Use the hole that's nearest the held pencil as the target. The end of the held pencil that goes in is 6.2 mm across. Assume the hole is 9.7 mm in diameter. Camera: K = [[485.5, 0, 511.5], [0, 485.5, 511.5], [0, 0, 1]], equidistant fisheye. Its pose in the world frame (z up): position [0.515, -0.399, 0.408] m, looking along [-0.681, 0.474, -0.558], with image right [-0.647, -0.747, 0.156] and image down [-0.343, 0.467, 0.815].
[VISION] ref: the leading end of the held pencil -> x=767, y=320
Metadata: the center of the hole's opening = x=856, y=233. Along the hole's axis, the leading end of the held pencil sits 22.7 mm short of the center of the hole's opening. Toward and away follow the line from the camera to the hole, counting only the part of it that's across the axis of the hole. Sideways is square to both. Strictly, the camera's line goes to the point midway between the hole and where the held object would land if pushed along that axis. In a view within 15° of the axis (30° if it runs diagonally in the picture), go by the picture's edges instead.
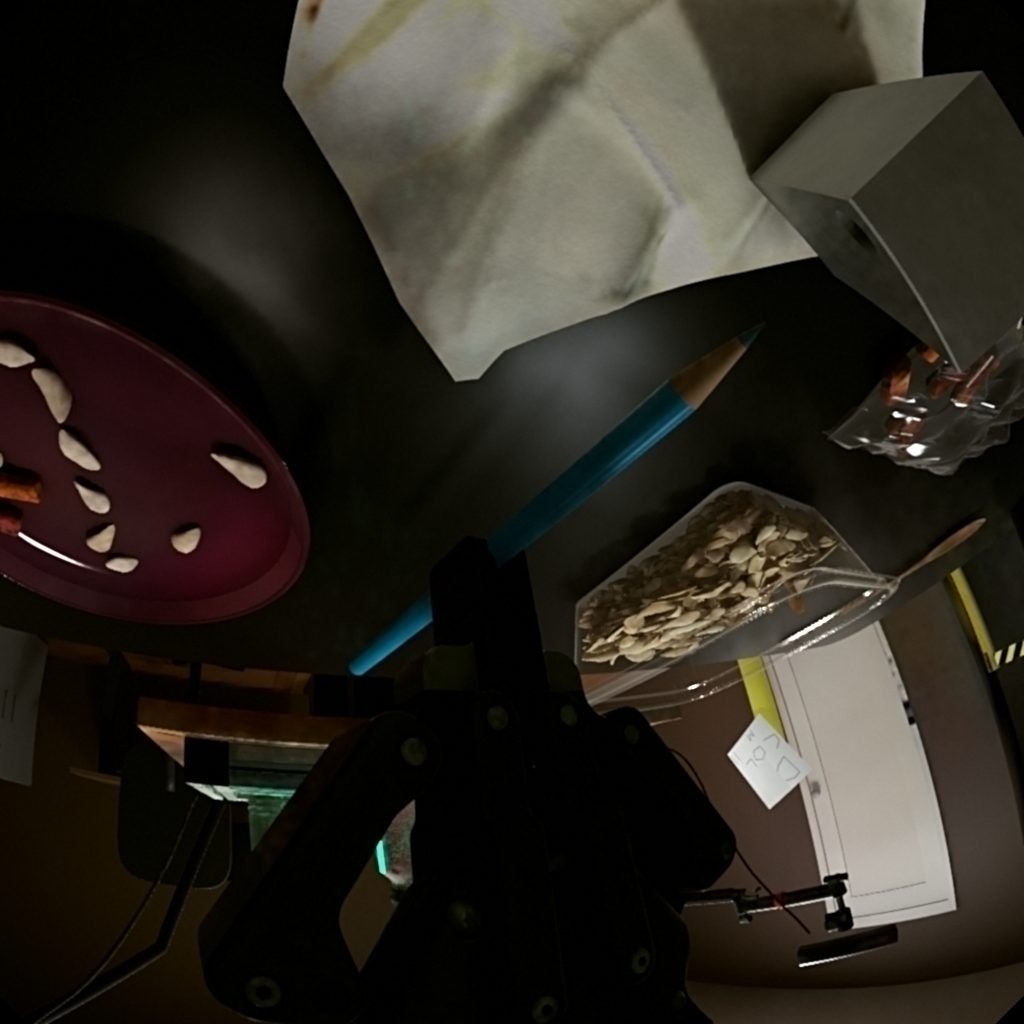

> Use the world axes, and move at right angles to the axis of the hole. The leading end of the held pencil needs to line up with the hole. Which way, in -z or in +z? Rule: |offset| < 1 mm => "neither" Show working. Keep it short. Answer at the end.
Move down in the image ≈ -0.4 mm, along [-0.64, -0.17, 0.75]
Move away from the camera ≈ 1.6 mm, along [-0.72, -0.19, -0.67]
z: -0.4 × 0.75 + 1.6 × -0.67 = -1.4 mm
Answer: -z
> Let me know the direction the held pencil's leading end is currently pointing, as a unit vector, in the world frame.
[0.22, -0.97, 0.01]
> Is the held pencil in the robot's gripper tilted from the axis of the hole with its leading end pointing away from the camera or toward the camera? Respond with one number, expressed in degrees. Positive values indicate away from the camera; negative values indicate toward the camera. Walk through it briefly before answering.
Leading end at x=767, y=320
50 mm back along its center line: x=573, y=486
If it were straight, that would be at x=579, y=490
The difference has a component of 1.8 px toward the camera
At about 2.55 px/mm, that's 1.8 / 2.55 = 0.7 mm
Its back end leans asin(0.7 / 50) = 1° that way, so its leading end points away from the camera
Answer: 1
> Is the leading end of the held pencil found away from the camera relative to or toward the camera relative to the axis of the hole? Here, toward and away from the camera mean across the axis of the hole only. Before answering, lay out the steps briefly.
Leading end at x=767, y=320, hole at x=856, y=233
Gap along the axis ≈ 22.7 mm
Pushed straight in, it lands at x=860, y=233
Its miss has a component of 2.1 px toward the camera
Scale that way ≈ 1.26 px/mm
Offset = 2.1 / 1.26 = 1.7 mm
Answer: Toward
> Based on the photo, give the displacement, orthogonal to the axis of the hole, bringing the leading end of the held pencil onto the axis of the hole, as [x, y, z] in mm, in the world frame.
[-0.9, -0.2, -1.4]
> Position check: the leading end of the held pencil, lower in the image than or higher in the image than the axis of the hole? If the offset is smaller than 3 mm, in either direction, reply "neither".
neither
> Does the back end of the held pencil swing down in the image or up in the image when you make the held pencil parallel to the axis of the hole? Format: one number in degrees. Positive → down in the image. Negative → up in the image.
2
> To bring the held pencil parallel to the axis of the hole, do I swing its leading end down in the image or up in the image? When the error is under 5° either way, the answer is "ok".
ok
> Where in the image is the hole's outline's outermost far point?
x=852, y=237
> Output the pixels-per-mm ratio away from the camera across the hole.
1.2
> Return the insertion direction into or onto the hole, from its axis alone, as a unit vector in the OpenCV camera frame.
[0.56, -0.54, -0.63]
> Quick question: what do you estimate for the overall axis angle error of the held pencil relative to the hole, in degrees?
2°
